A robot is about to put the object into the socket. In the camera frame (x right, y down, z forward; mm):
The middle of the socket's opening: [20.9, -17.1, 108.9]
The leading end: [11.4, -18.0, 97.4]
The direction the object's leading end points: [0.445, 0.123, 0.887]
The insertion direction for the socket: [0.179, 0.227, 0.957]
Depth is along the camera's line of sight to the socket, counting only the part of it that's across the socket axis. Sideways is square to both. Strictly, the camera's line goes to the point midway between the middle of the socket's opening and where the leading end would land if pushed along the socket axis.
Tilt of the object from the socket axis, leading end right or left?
Right
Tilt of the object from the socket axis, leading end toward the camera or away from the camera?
Away
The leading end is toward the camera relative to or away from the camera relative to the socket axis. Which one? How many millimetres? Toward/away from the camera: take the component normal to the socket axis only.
Toward, 1.5 mm
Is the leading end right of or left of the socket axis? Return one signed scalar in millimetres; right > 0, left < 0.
-7.4
